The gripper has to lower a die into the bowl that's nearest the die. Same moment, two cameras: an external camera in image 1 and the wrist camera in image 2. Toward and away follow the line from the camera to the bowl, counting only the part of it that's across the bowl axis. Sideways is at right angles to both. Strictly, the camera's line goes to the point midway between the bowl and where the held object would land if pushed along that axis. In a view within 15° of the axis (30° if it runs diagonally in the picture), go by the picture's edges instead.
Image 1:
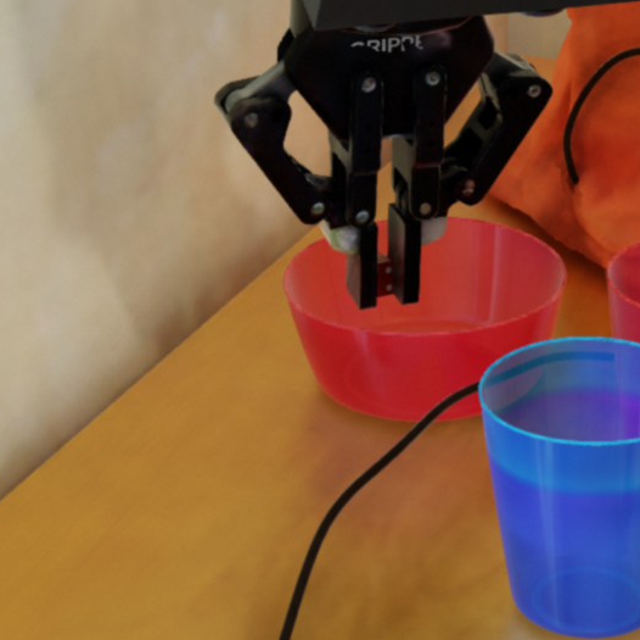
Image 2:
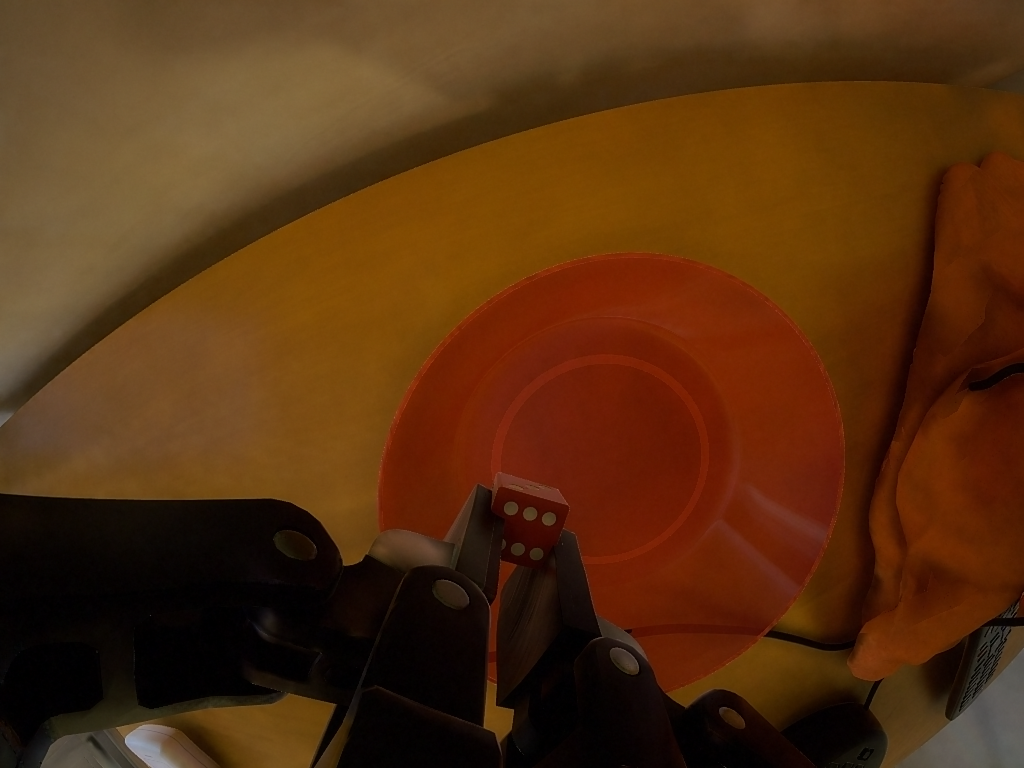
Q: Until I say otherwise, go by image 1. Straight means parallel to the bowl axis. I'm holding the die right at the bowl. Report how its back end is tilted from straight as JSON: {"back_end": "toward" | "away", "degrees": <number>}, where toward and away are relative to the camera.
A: {"back_end": "away", "degrees": 6}

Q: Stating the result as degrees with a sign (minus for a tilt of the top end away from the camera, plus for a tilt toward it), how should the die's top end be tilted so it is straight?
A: +6°

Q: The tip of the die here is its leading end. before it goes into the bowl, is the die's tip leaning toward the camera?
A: yes

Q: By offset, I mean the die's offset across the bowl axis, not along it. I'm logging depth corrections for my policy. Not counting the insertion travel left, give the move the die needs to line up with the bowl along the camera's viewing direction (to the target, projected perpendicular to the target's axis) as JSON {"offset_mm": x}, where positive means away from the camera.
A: {"offset_mm": 18.5}

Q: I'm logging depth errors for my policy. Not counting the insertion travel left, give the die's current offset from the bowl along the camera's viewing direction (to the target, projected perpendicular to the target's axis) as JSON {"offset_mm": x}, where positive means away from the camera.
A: {"offset_mm": -18.5}

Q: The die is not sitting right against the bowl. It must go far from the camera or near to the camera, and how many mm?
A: Far from the camera, by 18.5 mm.

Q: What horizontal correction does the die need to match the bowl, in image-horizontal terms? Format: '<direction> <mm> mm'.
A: right 21.3 mm

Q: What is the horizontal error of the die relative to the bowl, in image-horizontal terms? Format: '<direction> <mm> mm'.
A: left 21.3 mm
